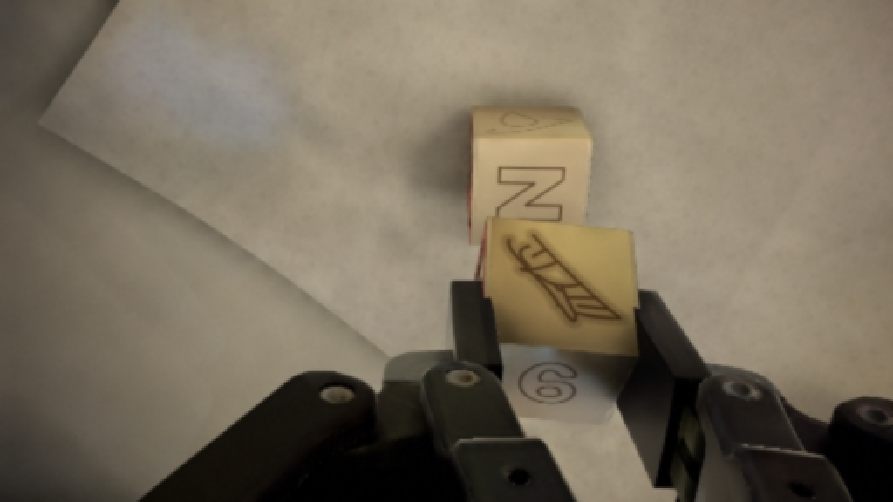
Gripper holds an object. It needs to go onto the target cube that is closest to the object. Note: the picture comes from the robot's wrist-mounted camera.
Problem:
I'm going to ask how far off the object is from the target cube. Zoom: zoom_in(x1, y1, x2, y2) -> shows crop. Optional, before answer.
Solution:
zoom_in(360, 50, 790, 480)
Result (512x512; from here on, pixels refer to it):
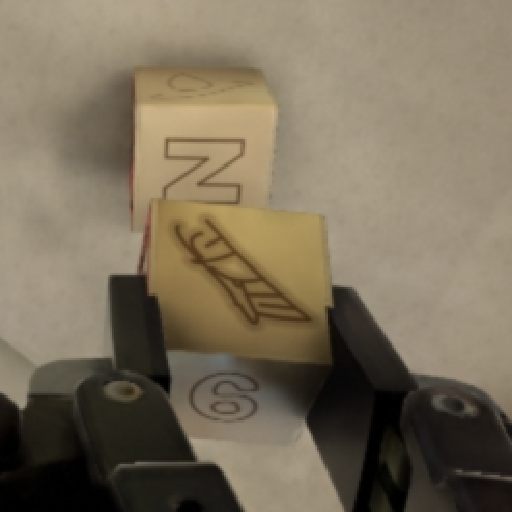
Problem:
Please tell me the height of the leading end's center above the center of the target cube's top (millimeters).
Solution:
35.2
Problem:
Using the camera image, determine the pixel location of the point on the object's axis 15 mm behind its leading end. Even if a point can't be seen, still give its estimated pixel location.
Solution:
(223, 325)
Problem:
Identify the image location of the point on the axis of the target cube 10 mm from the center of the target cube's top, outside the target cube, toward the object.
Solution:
(207, 189)
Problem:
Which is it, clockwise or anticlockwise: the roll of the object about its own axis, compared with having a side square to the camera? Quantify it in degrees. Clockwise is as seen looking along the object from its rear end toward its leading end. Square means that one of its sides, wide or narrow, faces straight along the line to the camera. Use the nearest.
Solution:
11° clockwise
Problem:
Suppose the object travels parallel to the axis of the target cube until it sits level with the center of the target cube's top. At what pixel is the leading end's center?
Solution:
(205, 181)
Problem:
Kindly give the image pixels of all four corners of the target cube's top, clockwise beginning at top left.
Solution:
(134, 102), (279, 105), (267, 236), (130, 234)
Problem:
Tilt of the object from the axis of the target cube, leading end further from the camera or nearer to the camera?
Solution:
nearer
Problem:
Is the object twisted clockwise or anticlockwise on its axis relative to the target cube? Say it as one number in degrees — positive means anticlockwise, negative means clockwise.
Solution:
-5
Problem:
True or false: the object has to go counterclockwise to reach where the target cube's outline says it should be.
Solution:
True.
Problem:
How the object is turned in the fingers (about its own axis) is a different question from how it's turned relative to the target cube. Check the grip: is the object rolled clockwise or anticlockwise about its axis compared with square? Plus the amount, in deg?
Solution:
0°
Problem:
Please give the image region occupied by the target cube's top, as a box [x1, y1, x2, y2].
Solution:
[130, 102, 279, 236]
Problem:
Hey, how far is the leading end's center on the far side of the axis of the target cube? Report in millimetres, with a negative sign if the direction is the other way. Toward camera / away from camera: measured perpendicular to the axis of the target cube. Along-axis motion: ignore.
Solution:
+2.4
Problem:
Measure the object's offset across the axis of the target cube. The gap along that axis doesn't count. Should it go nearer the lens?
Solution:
Yes
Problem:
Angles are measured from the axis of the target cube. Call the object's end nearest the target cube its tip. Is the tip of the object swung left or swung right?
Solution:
It's swung right.
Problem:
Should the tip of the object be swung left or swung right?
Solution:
It should be swung left.
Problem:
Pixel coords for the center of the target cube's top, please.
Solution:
(203, 171)
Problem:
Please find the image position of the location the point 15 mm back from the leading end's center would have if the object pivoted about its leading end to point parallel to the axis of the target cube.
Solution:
(231, 294)
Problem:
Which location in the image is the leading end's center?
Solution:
(222, 255)
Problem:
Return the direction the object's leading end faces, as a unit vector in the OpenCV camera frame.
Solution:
[0.06, -0.80, 0.60]
